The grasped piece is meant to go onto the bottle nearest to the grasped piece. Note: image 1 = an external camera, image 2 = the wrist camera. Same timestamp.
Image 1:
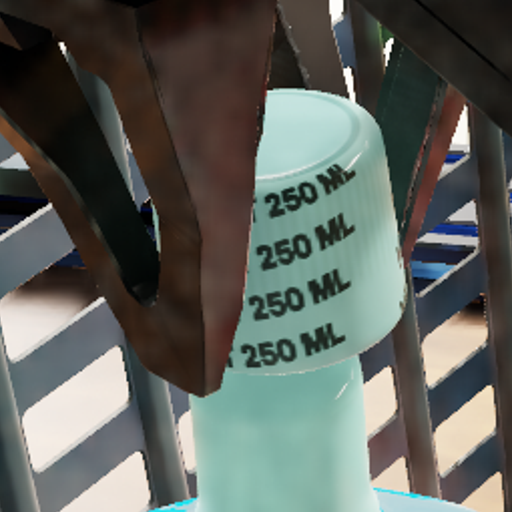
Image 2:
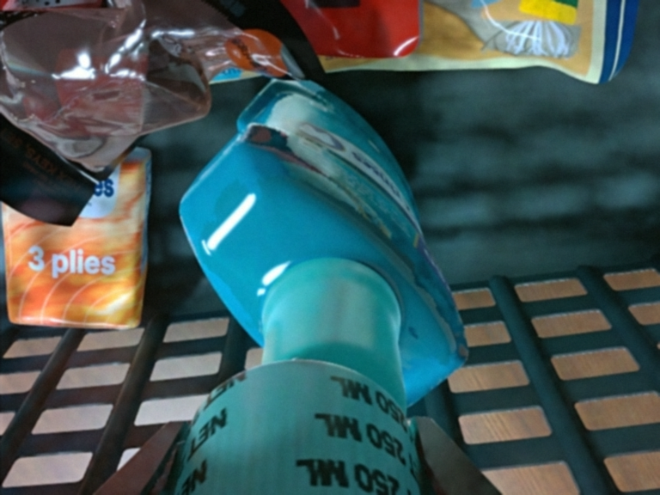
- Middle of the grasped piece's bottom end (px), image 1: (288, 316)
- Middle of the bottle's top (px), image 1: (274, 367)
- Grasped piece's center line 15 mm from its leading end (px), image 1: (274, 222)
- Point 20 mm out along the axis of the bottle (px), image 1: (263, 245)
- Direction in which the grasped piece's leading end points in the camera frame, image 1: [0.14, 0.85, 0.51]
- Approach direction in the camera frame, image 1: [0.08, 0.83, 0.54]
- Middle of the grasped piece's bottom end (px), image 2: (300, 443)
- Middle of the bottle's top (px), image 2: (331, 413)
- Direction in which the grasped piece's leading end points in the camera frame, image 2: [-0.02, -0.45, 0.89]
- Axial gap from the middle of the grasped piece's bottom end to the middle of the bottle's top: 5.6 mm
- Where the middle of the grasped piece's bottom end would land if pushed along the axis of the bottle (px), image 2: (302, 419)
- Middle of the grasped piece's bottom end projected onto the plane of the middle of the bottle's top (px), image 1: (291, 349)

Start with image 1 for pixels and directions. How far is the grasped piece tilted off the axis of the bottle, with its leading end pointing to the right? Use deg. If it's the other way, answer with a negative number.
3

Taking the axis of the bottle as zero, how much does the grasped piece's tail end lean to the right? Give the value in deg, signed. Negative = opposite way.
-3

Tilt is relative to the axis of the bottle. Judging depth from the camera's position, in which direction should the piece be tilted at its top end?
Toward the camera's position

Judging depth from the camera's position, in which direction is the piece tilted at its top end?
Away from the camera's position

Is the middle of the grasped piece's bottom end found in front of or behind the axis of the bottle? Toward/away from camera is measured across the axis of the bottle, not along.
Behind

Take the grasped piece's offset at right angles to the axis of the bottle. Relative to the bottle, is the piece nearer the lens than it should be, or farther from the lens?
Farther
